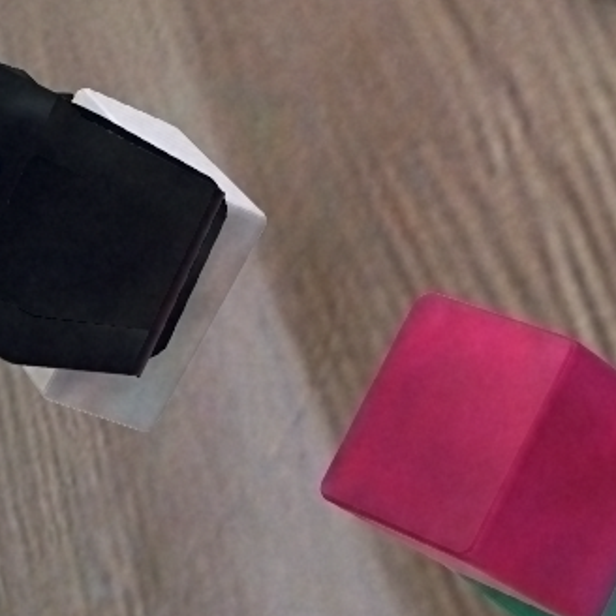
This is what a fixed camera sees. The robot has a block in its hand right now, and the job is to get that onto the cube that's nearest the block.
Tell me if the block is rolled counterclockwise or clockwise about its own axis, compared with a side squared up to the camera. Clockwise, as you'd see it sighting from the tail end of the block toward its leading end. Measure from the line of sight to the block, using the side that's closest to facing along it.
clockwise

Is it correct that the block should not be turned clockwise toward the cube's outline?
Yes

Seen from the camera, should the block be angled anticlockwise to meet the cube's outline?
Yes

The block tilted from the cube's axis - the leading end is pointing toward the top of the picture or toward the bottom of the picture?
up

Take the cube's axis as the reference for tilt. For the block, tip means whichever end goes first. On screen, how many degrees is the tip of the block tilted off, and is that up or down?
8°, up

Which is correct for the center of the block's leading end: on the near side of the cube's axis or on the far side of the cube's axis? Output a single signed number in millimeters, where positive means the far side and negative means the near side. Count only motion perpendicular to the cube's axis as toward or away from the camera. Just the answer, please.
+17.6

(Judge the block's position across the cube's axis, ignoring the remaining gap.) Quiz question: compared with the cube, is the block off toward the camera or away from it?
Away from it

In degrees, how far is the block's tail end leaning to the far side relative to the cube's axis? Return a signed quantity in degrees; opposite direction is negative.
+8

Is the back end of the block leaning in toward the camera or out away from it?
away
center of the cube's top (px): (439, 417)
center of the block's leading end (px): (167, 276)
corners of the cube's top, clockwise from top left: (417, 282), (574, 338), (463, 564), (310, 492)
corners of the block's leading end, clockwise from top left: (179, 126), (274, 219), (154, 437), (70, 327)
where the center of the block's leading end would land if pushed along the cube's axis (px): (350, 382)
